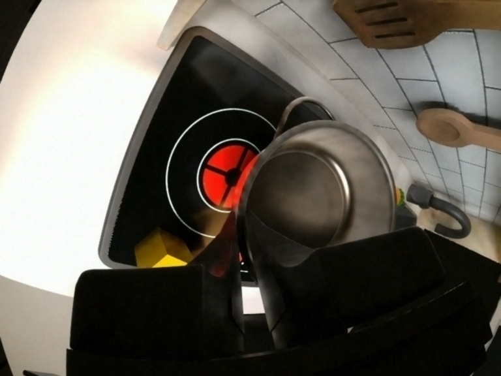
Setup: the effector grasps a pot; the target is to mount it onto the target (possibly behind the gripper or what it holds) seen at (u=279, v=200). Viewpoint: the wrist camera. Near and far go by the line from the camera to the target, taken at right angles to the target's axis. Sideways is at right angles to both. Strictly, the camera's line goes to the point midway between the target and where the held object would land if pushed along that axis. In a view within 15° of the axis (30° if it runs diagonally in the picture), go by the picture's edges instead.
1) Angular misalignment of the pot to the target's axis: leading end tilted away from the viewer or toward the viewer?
Away
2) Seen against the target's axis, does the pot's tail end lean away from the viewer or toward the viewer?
Toward
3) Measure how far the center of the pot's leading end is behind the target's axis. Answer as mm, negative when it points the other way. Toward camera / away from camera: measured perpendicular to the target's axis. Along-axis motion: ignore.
-8
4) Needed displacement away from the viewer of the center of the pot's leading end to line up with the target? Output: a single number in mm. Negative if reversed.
8
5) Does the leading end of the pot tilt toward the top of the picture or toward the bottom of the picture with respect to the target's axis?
Down
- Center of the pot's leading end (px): (297, 208)
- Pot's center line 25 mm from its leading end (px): (312, 213)
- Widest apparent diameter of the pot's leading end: 124 px
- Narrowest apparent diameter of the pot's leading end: 110 px
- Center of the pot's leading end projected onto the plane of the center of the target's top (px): (275, 196)
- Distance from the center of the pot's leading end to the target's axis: 8 mm
